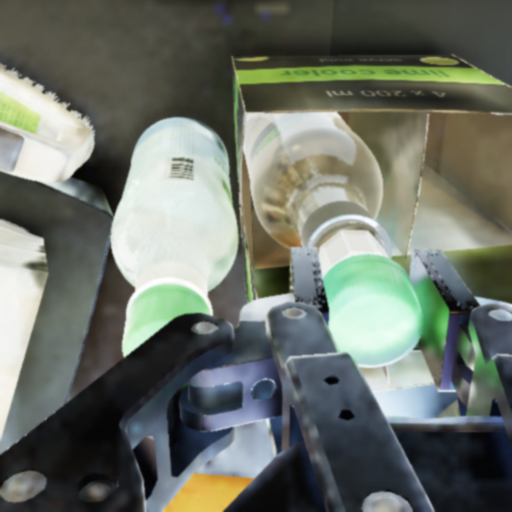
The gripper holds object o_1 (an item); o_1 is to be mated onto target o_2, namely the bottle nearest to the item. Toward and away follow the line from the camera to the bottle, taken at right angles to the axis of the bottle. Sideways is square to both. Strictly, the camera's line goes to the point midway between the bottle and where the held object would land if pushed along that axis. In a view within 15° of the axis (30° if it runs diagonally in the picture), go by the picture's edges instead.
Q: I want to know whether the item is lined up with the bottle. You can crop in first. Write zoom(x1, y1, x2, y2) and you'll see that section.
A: zoom(300, 240, 440, 380)
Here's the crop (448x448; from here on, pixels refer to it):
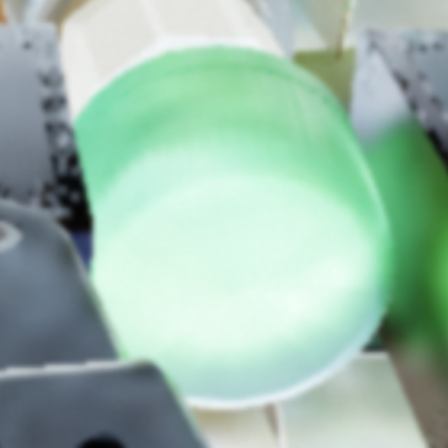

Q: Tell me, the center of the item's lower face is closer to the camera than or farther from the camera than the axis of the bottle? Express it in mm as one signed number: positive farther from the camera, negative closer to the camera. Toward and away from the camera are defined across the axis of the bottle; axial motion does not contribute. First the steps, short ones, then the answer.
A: Leading end at x=206, y=174, bottle at x=192, y=136
Gap along the axis ≈ 2.5 mm
Pushed straight on, it lands at x=199, y=158
Its miss has a component of 23.4 px farther from the camera
Scale that way ≈ 9.66 px/mm
Offset = 23.4 / 9.66 = 2.4 mm
Answer: 2.4

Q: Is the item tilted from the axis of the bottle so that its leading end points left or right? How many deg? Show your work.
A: Leading end at x=206, y=174
10 mm back along its center line: x=223, y=241
If it were straight, that would be at x=236, y=238
The difference has a component of 12.8 px left
At about 12.41 px/mm, that's 12.8 / 12.41 = 1.0 mm
Its back end leans asin(1.0 / 10) = 6° that way, so its leading end points right
Answer: right, 6°
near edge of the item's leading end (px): x=151, y=55
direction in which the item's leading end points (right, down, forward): [0.02, -0.49, 0.87]
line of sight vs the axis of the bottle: 33°
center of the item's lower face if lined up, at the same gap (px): x=199, y=151
